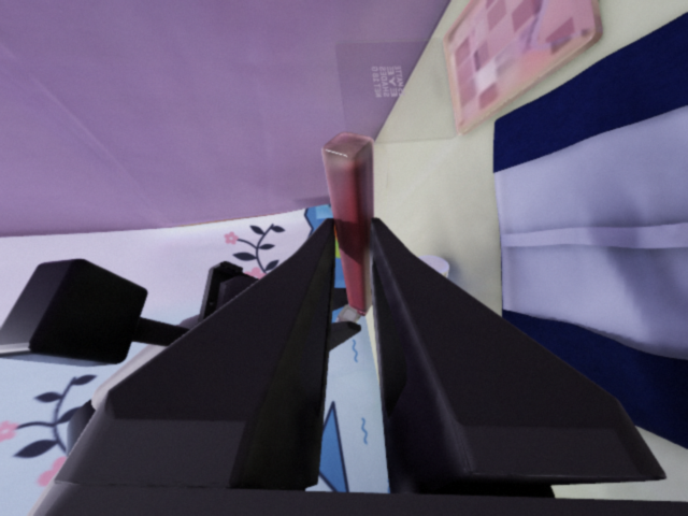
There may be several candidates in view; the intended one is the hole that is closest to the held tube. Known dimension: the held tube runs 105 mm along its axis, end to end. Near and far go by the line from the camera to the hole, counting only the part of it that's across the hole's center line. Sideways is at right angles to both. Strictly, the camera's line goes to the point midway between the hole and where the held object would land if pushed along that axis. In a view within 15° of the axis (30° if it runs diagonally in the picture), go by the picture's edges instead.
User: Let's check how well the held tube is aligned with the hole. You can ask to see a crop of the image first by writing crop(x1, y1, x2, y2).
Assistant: crop(300, 250, 410, 360)
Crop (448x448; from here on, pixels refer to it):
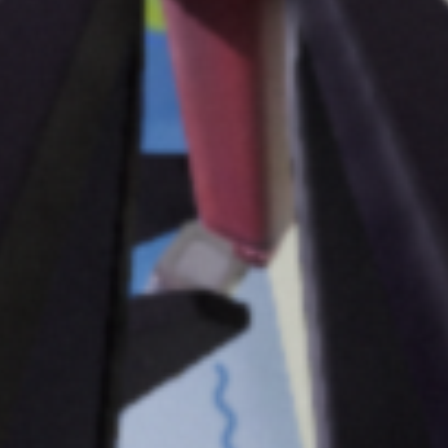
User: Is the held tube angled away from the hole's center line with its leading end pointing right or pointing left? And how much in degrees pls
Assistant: 16° right
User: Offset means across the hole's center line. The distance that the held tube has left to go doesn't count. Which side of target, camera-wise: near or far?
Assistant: Far.
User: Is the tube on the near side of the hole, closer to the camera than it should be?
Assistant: No
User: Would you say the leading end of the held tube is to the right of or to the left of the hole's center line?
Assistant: right
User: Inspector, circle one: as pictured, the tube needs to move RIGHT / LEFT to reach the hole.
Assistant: Left
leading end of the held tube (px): (256, 247)
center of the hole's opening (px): (202, 266)
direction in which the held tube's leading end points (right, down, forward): [0.10, 0.62, 0.78]
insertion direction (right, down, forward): [-0.14, 0.52, 0.84]
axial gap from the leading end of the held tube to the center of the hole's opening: 3 mm
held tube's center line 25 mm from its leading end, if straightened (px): (296, 181)
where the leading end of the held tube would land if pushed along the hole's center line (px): (252, 253)
